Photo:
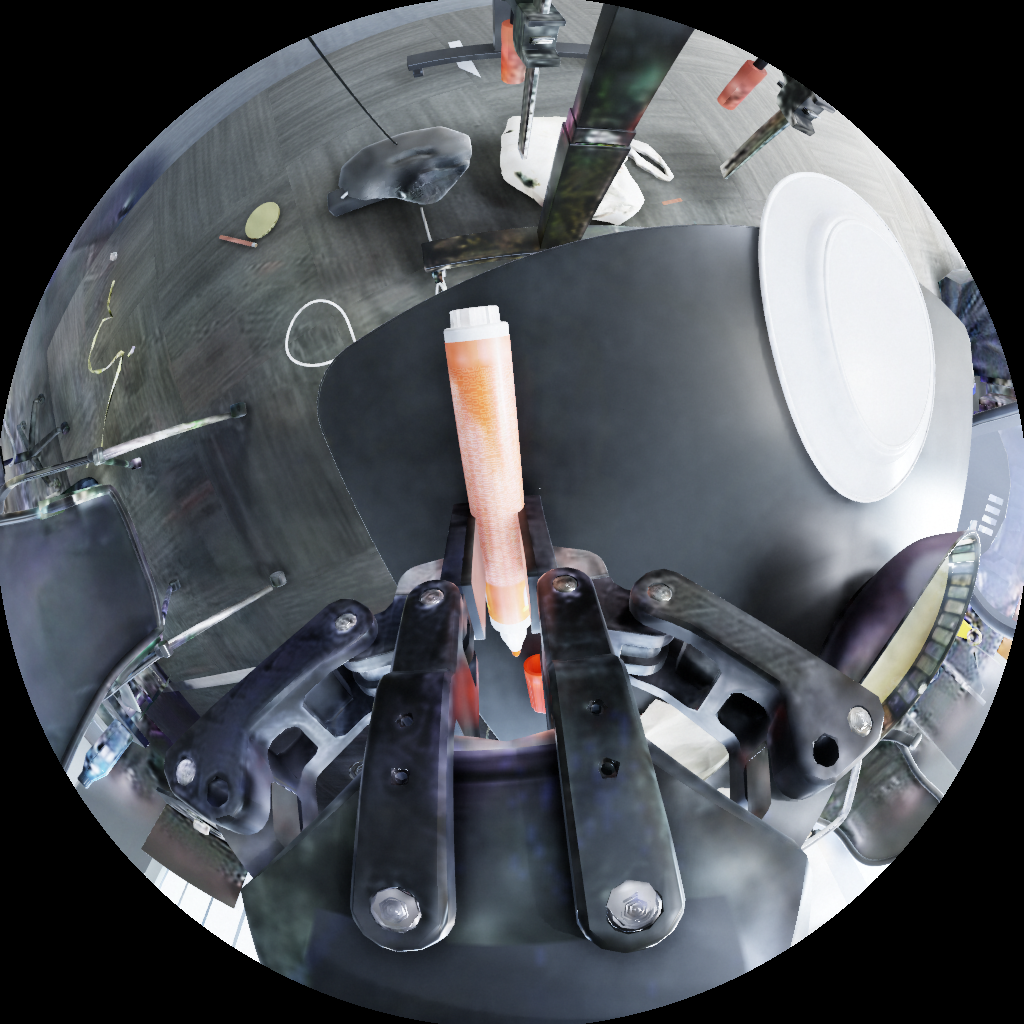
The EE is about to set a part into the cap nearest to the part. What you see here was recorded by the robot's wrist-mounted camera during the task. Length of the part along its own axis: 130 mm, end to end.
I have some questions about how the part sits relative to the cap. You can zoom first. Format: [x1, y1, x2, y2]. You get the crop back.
[450, 570, 580, 700]
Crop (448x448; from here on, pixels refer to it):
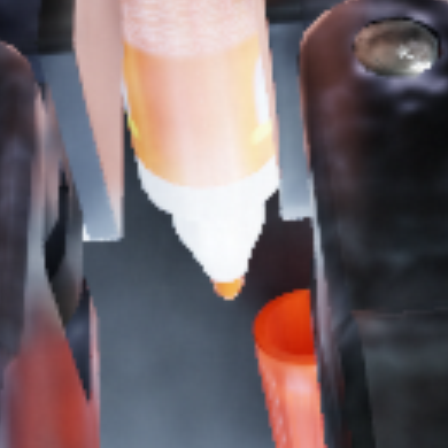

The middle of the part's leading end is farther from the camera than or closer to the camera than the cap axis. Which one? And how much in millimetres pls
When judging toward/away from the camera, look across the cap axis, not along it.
2.6 mm farther

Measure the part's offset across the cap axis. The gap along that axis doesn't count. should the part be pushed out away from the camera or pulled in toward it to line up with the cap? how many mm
pulled in toward the camera, 2.6 mm

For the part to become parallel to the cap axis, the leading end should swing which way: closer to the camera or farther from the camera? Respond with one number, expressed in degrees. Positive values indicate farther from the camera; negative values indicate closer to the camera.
-14

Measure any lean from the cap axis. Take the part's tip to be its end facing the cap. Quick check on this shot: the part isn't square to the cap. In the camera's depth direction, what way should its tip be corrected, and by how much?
Toward the camera, 14°

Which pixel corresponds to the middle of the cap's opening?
[310, 324]

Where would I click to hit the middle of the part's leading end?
[229, 296]

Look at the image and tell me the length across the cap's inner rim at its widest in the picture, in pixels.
91

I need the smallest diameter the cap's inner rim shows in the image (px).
59

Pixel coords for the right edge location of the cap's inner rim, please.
[355, 319]

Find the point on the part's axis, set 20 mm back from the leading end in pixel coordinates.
[216, 196]

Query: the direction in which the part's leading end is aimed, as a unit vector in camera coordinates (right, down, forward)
[0.09, 0.85, 0.53]

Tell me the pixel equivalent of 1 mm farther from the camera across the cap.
5.3

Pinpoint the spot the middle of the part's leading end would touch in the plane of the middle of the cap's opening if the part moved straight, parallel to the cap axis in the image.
[232, 319]

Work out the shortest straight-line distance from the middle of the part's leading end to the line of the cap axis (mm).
9.9
